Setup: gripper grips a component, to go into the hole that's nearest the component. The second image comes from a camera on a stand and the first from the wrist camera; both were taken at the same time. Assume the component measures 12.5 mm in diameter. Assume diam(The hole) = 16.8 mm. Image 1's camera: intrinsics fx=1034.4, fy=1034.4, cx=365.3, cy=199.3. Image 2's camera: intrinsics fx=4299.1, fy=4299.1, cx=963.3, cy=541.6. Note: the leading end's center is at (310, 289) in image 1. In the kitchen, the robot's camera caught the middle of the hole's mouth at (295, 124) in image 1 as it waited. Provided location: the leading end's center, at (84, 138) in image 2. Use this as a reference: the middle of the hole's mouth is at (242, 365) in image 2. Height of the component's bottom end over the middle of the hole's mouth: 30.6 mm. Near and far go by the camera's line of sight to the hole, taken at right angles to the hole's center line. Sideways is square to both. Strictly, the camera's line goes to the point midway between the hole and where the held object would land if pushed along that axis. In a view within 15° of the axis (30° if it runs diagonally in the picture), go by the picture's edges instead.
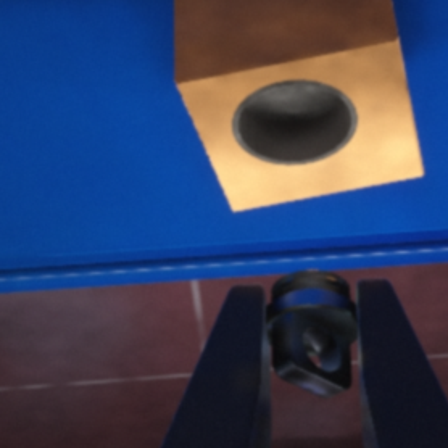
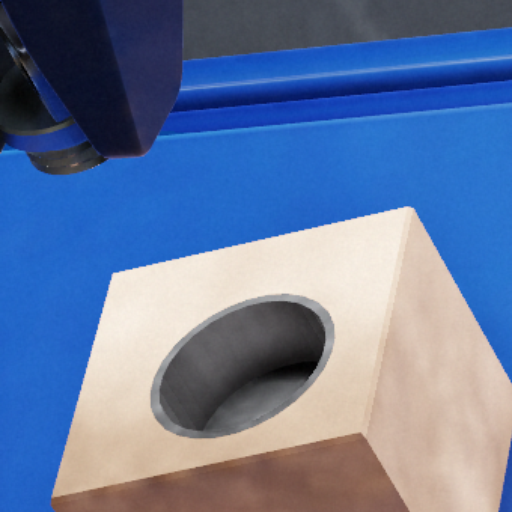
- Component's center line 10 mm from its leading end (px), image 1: (312, 358)
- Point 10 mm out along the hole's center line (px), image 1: (299, 176)
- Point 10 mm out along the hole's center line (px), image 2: (194, 288)
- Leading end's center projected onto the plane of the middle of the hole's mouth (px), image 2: (235, 380)
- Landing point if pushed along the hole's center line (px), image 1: (295, 115)
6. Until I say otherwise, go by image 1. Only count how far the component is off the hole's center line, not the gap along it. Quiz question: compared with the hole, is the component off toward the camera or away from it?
Toward it
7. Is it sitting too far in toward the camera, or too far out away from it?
Too far in toward the camera
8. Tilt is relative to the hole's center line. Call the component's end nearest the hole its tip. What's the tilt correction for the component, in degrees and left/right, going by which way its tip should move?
3° left
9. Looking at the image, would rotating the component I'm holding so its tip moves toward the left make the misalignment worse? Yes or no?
No
